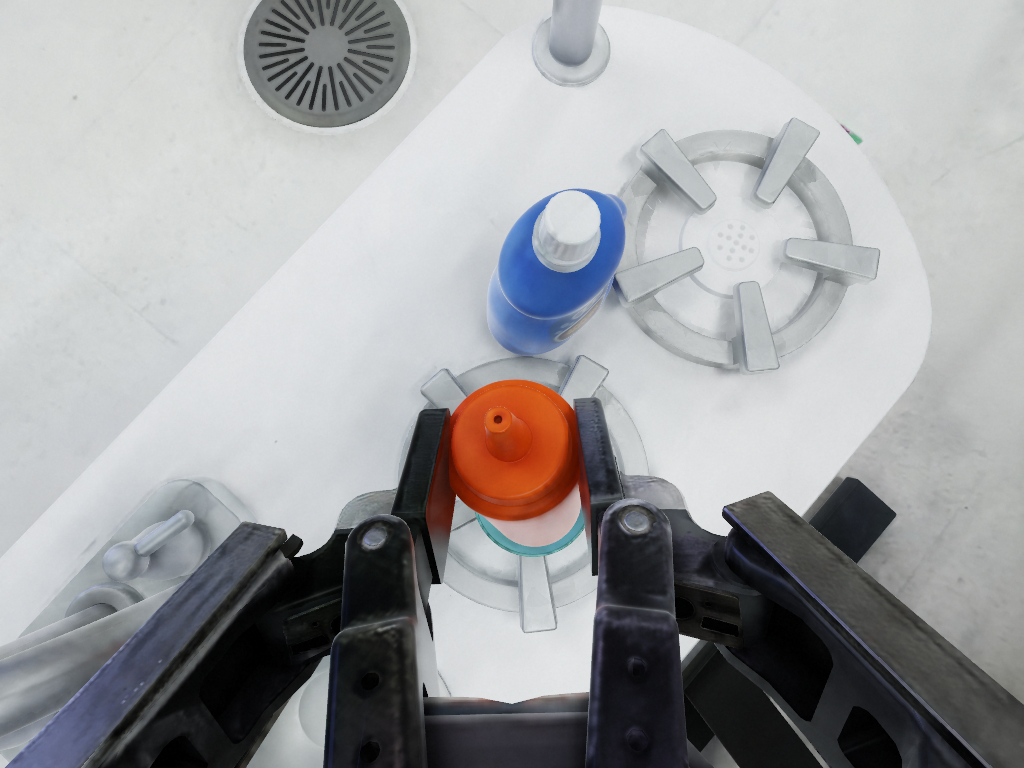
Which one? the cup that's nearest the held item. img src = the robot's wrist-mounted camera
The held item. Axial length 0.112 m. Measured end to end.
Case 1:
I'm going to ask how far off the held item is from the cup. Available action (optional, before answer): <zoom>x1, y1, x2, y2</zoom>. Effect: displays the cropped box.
<zoom>270, 360, 650, 740</zoom>
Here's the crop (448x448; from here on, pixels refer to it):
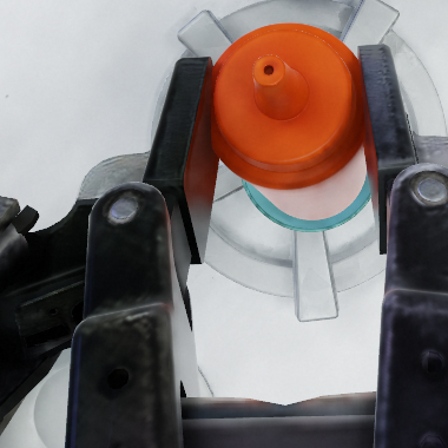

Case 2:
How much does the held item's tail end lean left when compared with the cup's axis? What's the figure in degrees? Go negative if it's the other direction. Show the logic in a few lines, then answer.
Leading end at (312, 164)
50 mm back along its center line: (299, 134)
If it were straight, that would be at (323, 185)
The difference has a component of 22.9 px left
At about 3.98 px/mm, that's 22.9 / 3.98 = 5.8 mm
Its tail end leans asin(5.8 / 50) = 7° that way, so its leading end points right
Answer: 7

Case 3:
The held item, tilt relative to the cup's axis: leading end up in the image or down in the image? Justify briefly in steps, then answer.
Leading end at (312, 164)
50 mm back along its center line: (299, 134)
If it were straight, that would be at (323, 185)
The difference has a component of 49.8 px up in the image
At about 4.03 px/mm, that's 49.8 / 4.03 = 12.4 mm
Its tail end leans asin(12.4 / 50) = 14° that way, so its leading end points down in the image
Answer: down

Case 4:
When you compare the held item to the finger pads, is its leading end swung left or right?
right

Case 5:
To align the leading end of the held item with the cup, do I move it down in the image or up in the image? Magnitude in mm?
up, 0.3 mm

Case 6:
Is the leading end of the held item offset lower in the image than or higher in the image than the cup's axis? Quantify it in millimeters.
lower, 0.3 mm
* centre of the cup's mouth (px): (310, 159)
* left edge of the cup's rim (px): (241, 159)
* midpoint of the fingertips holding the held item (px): (285, 84)
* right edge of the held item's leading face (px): (366, 163)
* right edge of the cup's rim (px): (378, 159)
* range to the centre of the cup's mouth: 23.9 cm
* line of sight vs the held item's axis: 9 degrees
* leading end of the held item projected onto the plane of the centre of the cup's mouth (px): (310, 160)
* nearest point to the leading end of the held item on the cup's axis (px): (312, 163)
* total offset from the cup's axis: 0.3 mm
